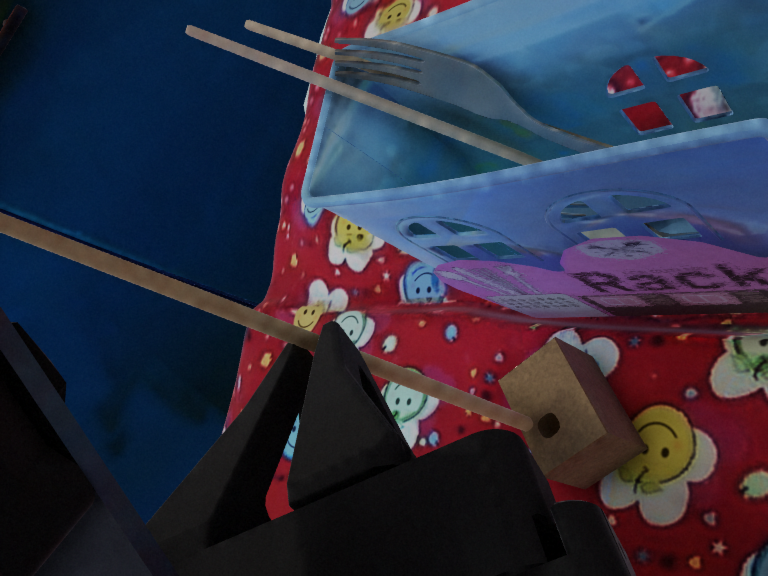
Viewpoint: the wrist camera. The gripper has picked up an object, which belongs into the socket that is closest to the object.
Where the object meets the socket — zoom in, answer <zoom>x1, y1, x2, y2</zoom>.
<zoom>460, 350, 590, 480</zoom>
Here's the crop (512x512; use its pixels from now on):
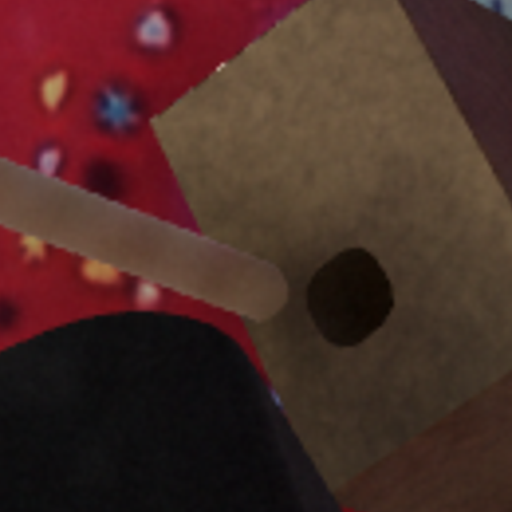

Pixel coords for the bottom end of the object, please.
(267, 293)

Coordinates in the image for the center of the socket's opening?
(349, 297)

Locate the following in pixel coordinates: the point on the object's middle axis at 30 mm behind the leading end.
(65, 216)

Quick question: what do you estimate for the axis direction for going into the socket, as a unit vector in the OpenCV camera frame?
[0.69, 0.33, 0.64]

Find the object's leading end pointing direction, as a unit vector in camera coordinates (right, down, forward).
[0.68, 0.34, 0.65]

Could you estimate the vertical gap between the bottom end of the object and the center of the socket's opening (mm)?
2 mm

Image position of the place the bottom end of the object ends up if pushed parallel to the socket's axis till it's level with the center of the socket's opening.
(280, 298)

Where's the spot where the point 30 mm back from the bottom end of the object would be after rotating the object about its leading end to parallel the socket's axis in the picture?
(62, 218)

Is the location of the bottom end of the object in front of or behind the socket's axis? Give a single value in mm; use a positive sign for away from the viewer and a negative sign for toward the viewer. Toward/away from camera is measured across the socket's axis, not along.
+7

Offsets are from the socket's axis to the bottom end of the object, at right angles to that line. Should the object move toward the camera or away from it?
toward

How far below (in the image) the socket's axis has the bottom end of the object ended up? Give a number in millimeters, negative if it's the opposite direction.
+2

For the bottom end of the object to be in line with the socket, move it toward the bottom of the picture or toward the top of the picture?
Up

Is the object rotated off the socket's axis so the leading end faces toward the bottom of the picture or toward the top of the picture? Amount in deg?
Down, 0.6°

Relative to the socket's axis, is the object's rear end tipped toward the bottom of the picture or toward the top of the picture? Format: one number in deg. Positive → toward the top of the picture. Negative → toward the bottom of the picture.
+0.6

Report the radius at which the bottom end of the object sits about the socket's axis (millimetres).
7 mm
